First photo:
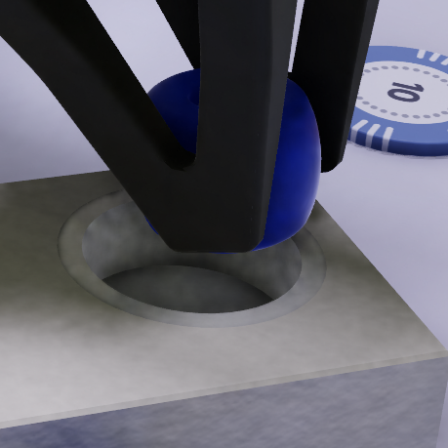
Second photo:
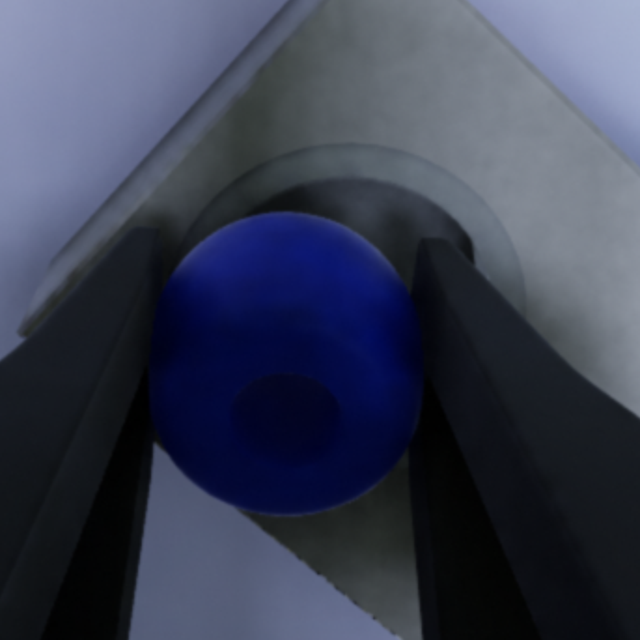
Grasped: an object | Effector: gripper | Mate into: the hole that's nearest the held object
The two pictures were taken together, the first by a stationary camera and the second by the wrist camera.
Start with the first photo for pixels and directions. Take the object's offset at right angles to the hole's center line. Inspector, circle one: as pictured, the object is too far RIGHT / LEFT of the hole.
Right
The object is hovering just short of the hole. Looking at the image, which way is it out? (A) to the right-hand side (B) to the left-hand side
A
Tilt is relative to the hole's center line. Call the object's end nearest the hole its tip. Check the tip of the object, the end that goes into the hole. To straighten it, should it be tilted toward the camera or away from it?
Away from it
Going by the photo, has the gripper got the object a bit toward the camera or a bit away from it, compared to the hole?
A bit away from the camera, 5 mm.
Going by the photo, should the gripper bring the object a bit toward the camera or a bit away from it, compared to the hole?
A bit toward the camera, 5 mm.
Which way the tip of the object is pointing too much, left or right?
It points too much to the right.
